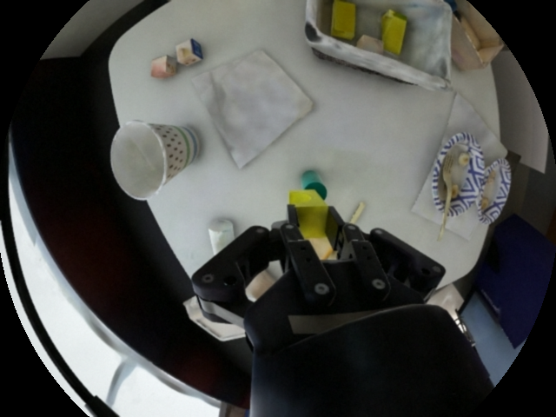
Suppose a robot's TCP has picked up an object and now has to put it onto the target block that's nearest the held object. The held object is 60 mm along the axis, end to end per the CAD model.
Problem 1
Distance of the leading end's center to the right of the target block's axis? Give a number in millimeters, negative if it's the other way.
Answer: -17.5
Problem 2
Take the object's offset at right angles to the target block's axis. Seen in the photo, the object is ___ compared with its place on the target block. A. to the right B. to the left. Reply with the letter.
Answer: B
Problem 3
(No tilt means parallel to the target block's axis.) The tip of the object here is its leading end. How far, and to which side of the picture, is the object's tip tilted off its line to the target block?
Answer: 5.1° to the left
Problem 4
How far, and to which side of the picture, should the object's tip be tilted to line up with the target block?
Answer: 5.1° to the right
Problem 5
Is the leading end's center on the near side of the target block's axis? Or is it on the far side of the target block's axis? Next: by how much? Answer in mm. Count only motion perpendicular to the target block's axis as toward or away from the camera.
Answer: Far side, 1.8 mm
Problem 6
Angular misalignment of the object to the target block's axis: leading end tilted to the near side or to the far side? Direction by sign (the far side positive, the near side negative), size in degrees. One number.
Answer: 5.0
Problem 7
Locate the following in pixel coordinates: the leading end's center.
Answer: (301, 202)
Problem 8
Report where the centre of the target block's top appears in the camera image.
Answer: (315, 193)
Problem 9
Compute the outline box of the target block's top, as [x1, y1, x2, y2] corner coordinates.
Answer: [303, 182, 327, 205]
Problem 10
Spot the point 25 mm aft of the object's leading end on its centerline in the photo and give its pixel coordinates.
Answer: (304, 209)
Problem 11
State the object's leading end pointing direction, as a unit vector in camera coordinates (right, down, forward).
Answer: [-0.01, -0.32, 0.95]
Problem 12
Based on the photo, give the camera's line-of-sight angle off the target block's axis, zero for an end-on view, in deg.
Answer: 21.6°
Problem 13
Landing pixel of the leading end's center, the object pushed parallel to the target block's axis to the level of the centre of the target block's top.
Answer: (301, 198)
